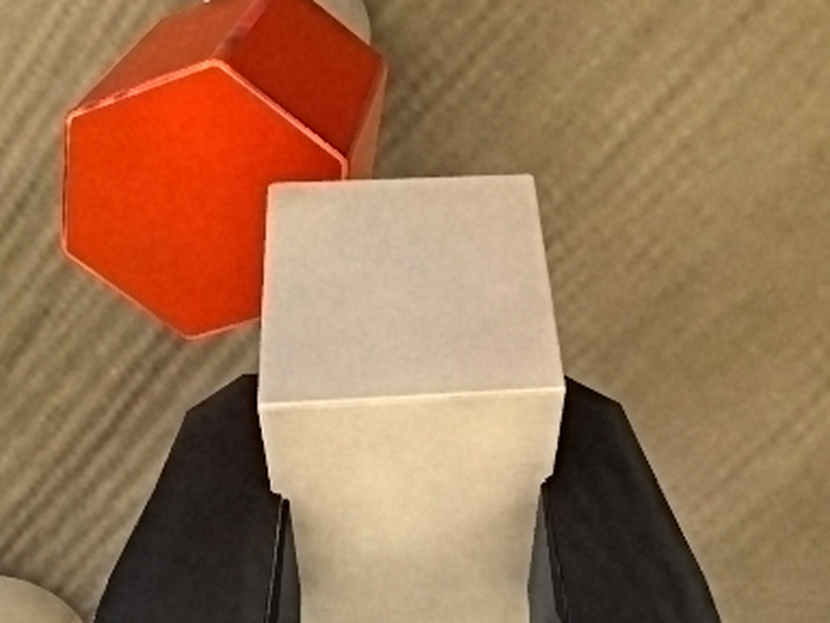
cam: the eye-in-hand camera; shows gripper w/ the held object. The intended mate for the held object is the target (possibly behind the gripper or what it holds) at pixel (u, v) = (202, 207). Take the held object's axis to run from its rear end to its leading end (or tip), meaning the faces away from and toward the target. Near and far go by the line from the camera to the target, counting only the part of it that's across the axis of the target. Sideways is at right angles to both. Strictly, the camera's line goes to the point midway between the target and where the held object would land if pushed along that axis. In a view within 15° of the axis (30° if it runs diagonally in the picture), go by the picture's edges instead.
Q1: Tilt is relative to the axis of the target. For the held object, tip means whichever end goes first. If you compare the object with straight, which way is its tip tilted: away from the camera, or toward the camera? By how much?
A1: Toward the camera, 17 degrees
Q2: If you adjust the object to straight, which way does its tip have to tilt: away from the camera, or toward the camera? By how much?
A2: Away from the camera, 17 degrees
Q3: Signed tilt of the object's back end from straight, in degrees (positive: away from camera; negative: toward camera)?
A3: +17°
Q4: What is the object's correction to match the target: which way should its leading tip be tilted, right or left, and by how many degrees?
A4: Right, 16 degrees
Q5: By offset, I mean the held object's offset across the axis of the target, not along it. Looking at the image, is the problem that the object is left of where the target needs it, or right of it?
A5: It's right of it.
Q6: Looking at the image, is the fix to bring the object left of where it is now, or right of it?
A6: The fix is to bring it left.
